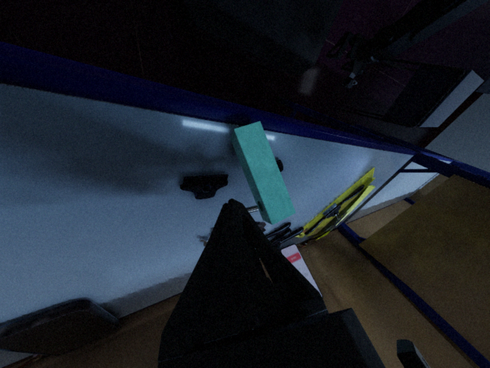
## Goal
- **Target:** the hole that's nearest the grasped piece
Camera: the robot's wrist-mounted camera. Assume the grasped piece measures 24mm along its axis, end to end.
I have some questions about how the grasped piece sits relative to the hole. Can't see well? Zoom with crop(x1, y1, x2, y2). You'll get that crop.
crop(190, 170, 290, 270)
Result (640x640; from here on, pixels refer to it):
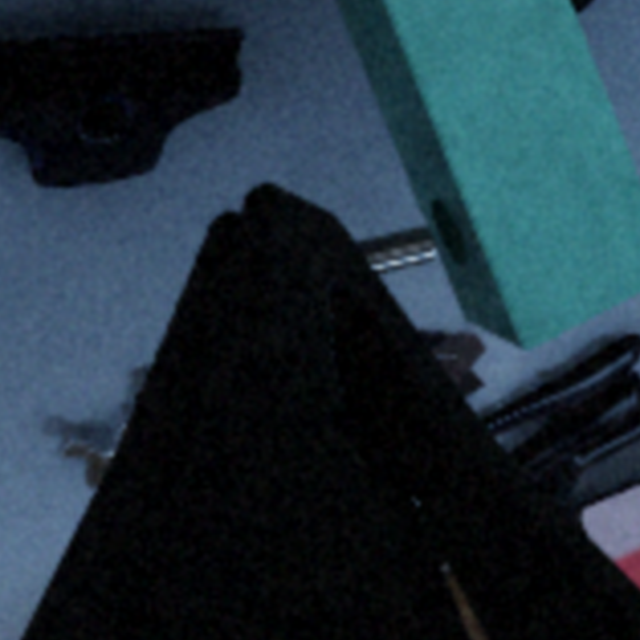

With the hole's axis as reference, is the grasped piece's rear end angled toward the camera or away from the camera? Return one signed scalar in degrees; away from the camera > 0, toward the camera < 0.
1

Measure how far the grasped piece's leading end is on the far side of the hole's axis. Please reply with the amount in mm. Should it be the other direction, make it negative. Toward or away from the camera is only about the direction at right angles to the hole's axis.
-2

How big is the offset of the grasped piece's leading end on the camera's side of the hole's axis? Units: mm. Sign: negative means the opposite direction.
2

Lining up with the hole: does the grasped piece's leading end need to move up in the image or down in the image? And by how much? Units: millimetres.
0 mm

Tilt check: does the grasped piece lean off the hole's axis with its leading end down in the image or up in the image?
Down

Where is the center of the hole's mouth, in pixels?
(448, 231)

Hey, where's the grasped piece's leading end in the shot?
(432, 242)

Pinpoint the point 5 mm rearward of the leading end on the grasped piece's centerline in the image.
(397, 250)

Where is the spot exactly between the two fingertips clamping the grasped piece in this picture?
(275, 217)

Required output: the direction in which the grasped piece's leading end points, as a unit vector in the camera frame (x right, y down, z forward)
[0.96, -0.19, 0.19]

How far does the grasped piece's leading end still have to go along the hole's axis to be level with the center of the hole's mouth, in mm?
3 mm

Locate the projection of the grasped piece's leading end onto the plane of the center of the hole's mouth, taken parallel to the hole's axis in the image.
(453, 232)
